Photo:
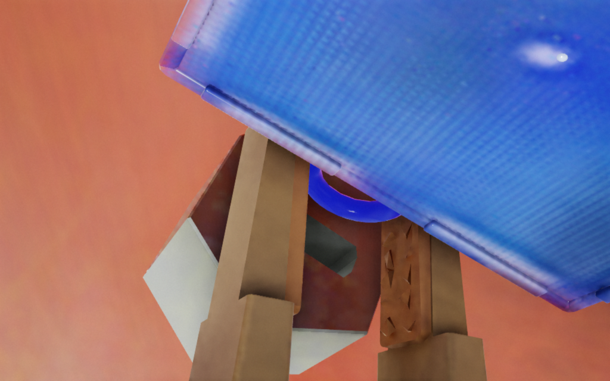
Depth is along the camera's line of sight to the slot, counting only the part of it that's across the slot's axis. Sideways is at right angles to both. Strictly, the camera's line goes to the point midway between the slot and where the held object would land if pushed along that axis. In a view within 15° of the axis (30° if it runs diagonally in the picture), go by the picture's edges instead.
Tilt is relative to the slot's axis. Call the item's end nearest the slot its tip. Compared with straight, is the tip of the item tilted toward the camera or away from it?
The tip is tilted 3° away from the camera.

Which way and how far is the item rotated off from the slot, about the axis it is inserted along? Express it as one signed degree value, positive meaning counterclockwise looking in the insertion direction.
+5°

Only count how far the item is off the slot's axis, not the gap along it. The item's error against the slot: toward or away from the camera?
Toward
